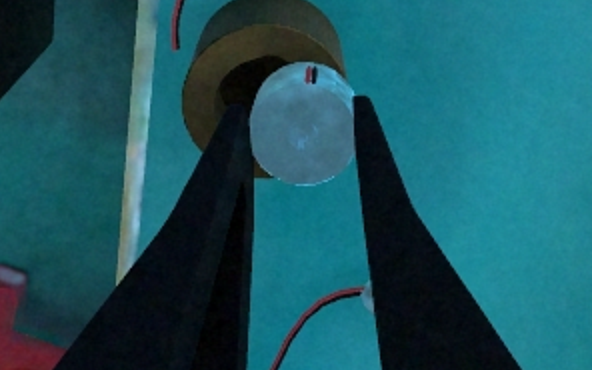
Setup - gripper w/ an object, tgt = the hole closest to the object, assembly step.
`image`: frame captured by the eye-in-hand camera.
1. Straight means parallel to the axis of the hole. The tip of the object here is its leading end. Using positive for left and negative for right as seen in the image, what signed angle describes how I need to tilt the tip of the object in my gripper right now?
4°
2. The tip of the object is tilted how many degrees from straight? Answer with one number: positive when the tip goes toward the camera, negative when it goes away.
-6°
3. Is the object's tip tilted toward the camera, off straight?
No.
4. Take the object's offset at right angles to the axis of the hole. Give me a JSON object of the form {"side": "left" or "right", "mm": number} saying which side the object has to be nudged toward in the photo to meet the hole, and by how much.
{"side": "left", "mm": 9.3}
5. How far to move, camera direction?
1.2 mm away from the camera.
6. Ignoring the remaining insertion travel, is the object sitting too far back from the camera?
No.
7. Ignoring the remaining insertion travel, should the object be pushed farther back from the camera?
Yes.
